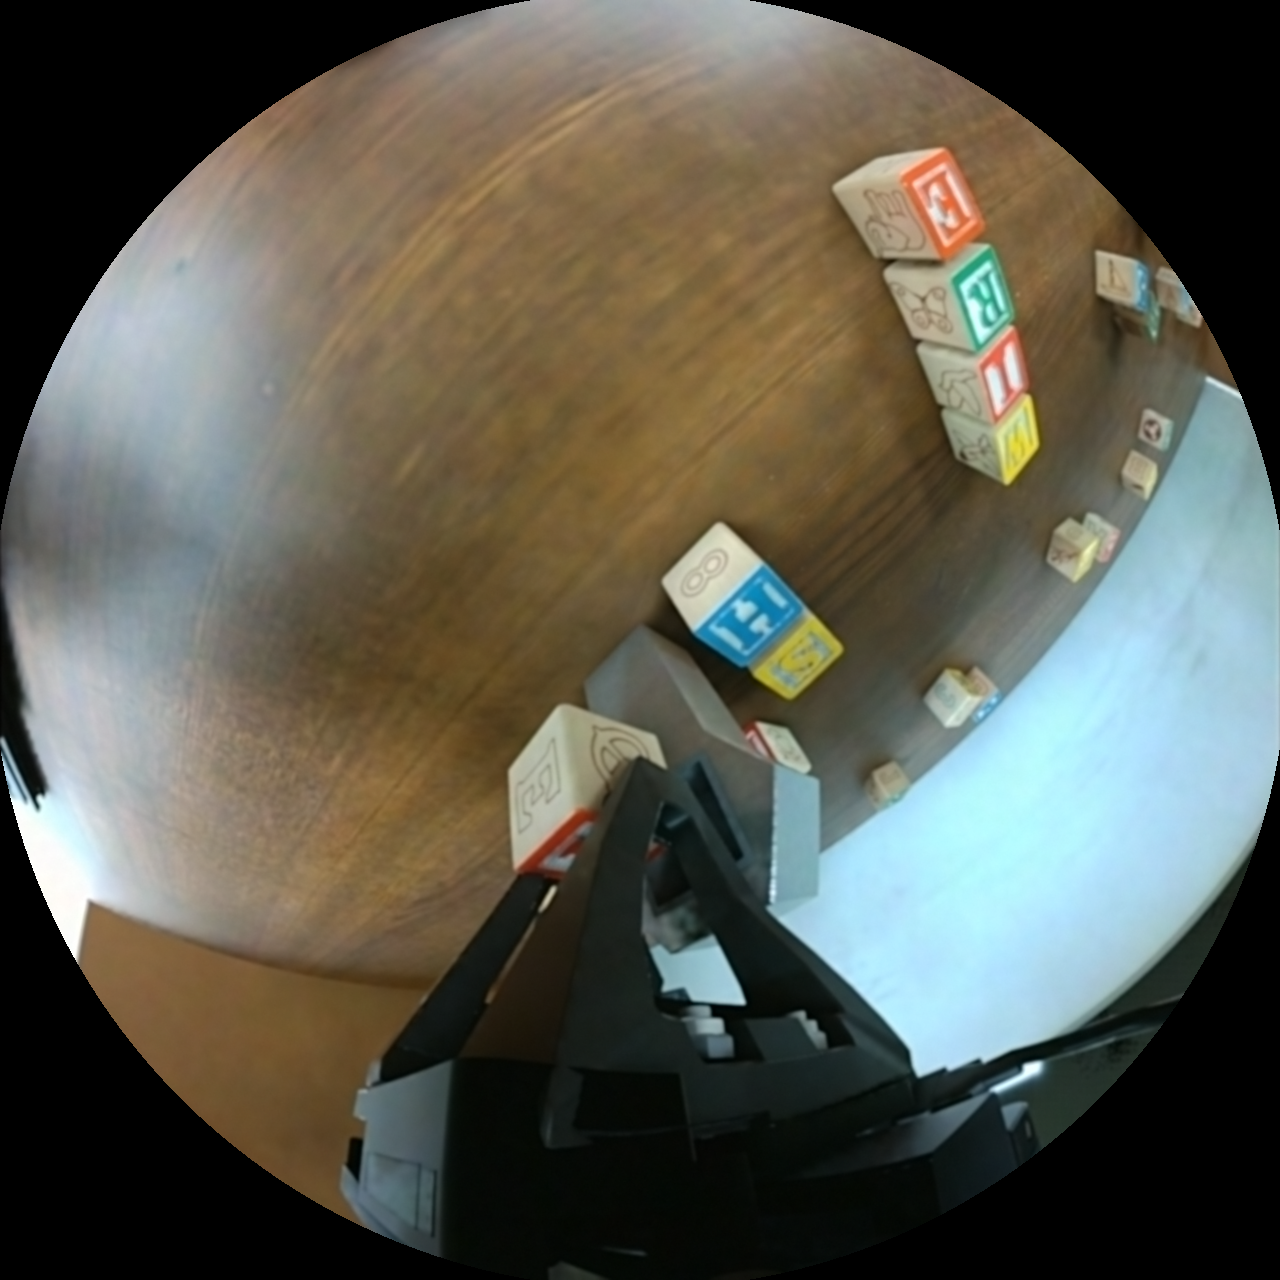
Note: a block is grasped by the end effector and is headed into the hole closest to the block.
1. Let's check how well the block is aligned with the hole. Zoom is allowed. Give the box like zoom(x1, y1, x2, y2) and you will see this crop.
zoom(460, 650, 790, 980)
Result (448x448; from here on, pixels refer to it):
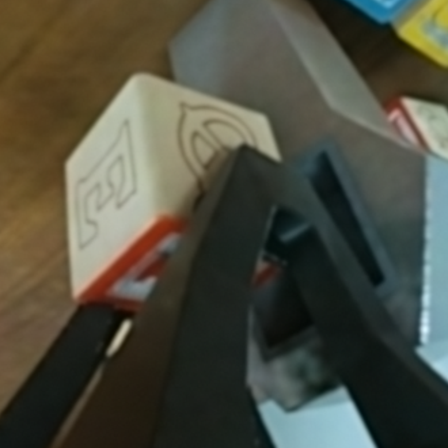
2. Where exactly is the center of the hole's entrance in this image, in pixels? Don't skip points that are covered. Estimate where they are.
(297, 251)
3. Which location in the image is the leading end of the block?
(241, 219)
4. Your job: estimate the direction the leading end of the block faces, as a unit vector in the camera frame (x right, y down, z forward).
[0.78, 0.38, 0.50]
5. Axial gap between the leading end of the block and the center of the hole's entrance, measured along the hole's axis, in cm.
1.23 cm
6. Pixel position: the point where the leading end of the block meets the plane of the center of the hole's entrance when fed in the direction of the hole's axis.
(283, 227)
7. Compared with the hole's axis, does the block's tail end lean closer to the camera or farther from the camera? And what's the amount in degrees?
8 degrees farther
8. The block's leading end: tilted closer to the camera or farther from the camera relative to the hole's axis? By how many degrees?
8 degrees closer
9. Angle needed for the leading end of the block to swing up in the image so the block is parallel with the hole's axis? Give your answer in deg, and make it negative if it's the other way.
+1
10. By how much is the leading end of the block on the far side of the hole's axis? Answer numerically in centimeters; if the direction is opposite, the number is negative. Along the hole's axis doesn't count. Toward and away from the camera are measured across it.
+0.48
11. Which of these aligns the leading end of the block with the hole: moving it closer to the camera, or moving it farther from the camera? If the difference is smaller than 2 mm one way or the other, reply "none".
closer
